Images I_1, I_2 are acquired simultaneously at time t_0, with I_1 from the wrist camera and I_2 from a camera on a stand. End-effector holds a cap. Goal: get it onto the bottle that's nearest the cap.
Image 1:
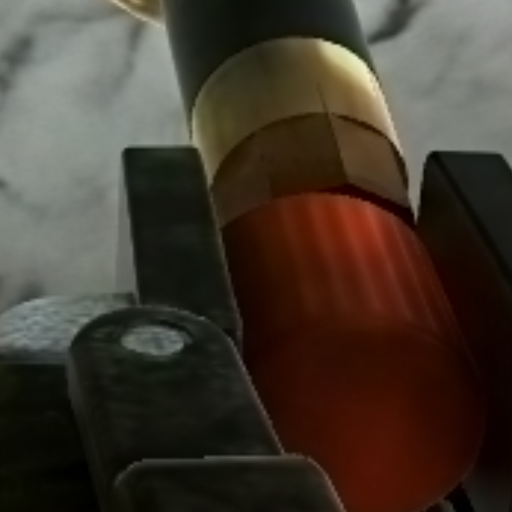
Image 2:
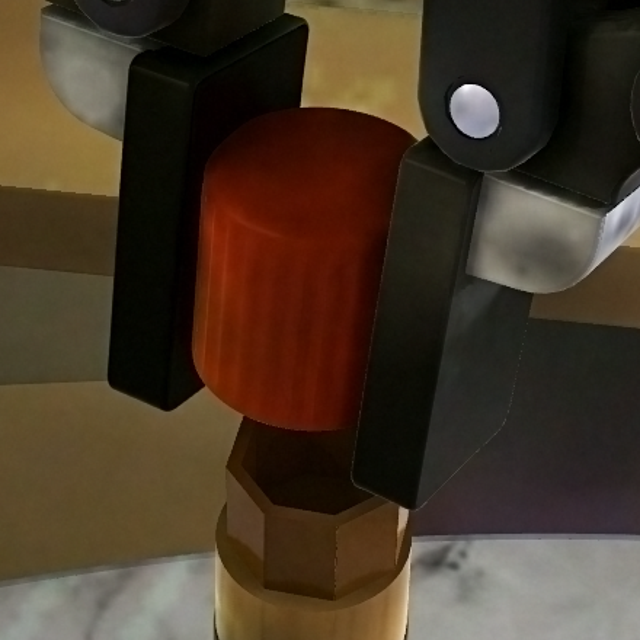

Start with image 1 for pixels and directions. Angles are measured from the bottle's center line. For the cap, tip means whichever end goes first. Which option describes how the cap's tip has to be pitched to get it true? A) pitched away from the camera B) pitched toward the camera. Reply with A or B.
B
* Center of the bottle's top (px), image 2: [319, 454]
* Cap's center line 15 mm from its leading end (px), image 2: [314, 230]
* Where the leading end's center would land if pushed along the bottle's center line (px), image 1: [293, 232]
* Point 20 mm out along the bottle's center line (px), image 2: [324, 310]
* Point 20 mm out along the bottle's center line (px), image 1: [368, 405]
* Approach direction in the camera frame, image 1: [-0.06, -0.59, 0.81]
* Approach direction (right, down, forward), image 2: [-0.08, 0.73, 0.68]
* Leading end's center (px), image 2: [307, 351]

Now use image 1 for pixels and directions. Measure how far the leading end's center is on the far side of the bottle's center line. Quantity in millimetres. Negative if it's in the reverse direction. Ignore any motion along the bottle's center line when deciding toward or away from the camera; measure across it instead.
-4.6

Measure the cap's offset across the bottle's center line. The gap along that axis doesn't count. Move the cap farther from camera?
Yes
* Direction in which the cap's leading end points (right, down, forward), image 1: [-0.04, -0.53, 0.85]
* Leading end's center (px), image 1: [310, 297]
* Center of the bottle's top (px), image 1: [329, 261]
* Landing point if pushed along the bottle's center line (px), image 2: [306, 417]

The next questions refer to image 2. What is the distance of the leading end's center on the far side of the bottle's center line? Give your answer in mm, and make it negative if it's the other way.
5.0

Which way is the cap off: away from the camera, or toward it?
away
